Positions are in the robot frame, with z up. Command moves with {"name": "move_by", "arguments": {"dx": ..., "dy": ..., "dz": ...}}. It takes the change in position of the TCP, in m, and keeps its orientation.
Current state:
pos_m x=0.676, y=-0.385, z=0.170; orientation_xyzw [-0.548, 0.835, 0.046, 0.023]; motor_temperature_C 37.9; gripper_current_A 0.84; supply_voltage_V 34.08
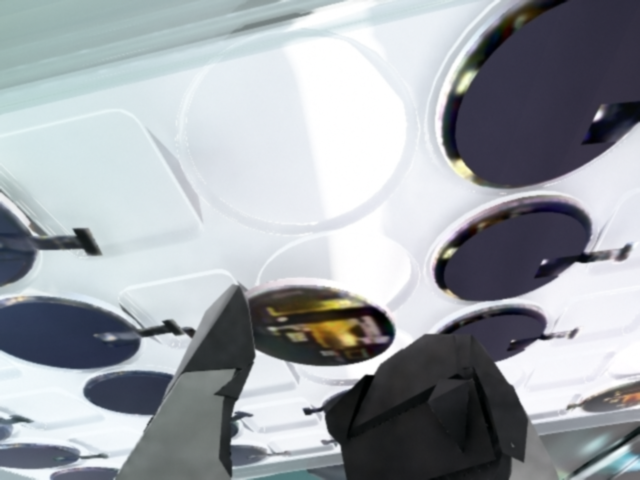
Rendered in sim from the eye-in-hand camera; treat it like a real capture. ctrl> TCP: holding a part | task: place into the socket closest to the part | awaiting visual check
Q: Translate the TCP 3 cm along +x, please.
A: {"name": "move_by", "arguments": {"dx": 0.030, "dy": 0.000, "dz": 0.000}}
